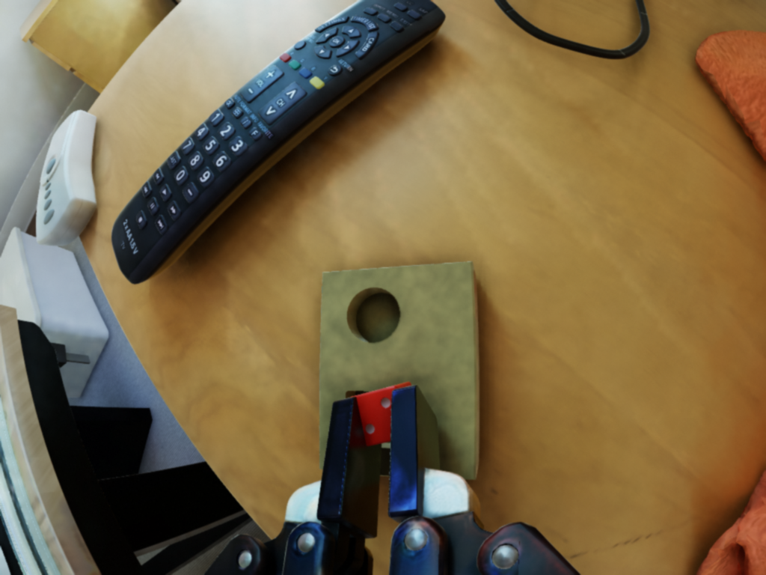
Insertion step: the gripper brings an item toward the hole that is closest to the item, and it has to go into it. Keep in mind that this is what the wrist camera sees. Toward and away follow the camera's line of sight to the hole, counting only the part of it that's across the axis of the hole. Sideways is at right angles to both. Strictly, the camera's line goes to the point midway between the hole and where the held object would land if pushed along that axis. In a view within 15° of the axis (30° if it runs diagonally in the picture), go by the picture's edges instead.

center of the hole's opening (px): (372, 419)
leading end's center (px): (395, 409)
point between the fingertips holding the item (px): (387, 410)
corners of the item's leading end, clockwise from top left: (367, 392), (410, 380), (423, 427), (379, 437)
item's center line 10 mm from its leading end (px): (384, 414)
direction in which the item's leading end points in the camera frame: [0.34, 0.15, 0.93]
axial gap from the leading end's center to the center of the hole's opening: 2.1 mm
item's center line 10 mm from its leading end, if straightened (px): (386, 412)
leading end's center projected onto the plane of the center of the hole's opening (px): (396, 409)
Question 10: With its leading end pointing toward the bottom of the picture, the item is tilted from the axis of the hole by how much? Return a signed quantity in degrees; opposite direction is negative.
-2
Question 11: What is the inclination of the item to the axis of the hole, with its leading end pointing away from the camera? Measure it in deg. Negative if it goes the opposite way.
-5
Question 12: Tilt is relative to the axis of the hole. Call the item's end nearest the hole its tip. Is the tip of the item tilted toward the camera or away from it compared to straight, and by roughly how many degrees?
Toward the camera, 5°
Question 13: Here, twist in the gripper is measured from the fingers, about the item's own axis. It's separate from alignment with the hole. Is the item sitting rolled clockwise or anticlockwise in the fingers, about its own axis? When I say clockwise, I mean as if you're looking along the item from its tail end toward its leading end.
anticlockwise
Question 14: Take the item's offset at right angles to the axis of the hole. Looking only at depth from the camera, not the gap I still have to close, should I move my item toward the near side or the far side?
Toward the far side.
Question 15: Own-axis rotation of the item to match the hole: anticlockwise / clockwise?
clockwise
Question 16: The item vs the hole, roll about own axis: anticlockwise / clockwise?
anticlockwise
